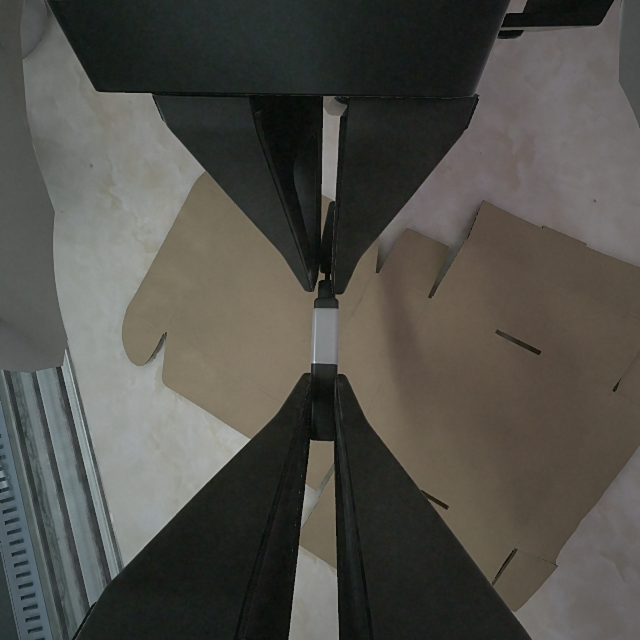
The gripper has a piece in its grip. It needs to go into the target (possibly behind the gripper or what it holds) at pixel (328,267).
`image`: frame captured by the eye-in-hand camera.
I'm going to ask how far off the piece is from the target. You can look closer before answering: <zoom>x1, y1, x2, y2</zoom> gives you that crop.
<zoom>270, 240, 370, 340</zoom>
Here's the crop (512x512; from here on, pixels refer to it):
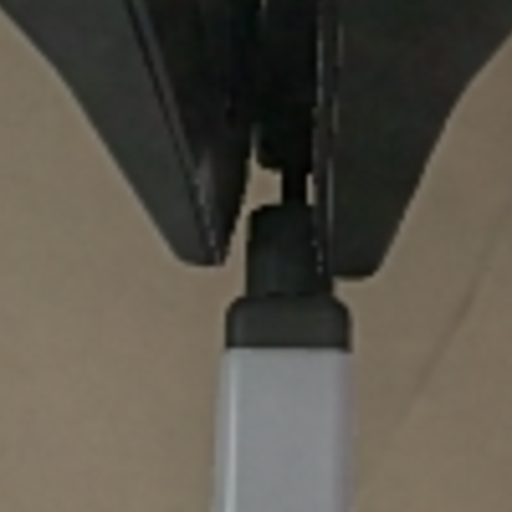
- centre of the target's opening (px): (301, 143)
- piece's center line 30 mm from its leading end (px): (286, 436)
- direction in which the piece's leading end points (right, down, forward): [0.04, -0.97, 0.24]
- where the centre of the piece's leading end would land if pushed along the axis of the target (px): (298, 144)
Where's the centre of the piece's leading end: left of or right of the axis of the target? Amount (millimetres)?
left, 0.3 mm
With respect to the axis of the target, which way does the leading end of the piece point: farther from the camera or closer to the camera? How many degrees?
closer, 4°
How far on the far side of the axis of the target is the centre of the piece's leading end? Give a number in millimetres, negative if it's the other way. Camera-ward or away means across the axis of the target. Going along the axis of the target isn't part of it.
+0.4
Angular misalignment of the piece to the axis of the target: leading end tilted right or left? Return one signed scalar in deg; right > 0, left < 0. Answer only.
-8
